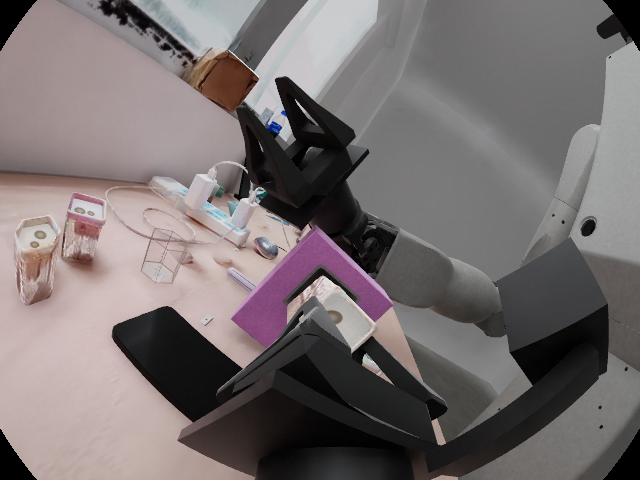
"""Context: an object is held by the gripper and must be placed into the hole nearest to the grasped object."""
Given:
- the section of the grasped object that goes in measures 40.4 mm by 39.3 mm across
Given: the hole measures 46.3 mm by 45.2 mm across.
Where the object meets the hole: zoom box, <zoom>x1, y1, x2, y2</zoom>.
<zoom>250, 210, 390, 350</zoom>
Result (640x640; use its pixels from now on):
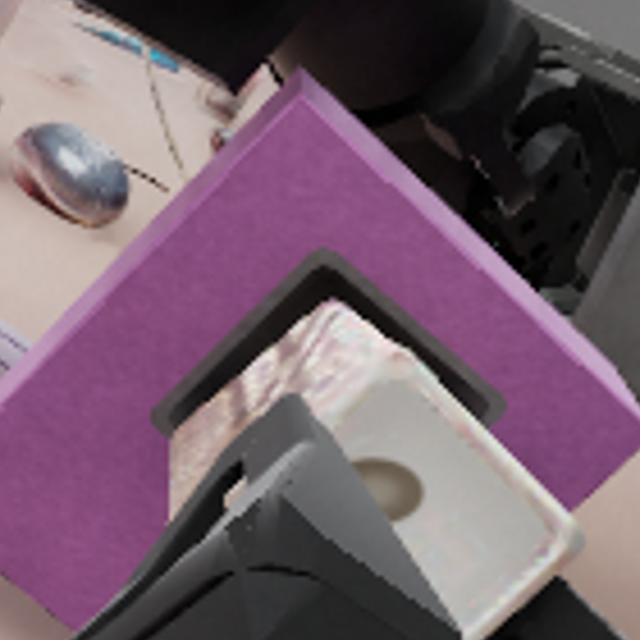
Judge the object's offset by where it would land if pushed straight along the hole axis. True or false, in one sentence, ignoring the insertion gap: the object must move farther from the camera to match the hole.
True, it must move farther from the camera.
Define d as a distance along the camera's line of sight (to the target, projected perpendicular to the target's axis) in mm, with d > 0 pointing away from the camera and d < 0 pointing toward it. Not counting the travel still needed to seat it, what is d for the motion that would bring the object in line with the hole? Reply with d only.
7.4
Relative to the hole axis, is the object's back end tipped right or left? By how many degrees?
10° right
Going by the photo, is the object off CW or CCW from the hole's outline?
It's off 6° CW.
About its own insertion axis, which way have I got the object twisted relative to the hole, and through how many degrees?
Clockwise, through 6 degrees.
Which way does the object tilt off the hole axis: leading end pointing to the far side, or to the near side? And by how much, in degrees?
6° to the far side
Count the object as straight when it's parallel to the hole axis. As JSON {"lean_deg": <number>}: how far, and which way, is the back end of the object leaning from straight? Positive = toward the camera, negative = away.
{"lean_deg": 6}
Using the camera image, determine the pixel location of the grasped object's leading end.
(321, 438)
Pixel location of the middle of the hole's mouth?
(328, 414)
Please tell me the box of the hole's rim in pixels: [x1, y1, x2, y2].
[163, 254, 494, 555]
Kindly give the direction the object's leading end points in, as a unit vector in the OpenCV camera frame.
[-0.18, -0.08, 0.98]
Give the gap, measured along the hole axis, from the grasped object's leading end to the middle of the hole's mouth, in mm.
26.3
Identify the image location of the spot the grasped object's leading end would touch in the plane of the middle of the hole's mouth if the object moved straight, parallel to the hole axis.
(319, 379)
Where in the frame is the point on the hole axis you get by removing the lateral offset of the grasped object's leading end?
(332, 475)
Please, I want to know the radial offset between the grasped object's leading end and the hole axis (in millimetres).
7.5
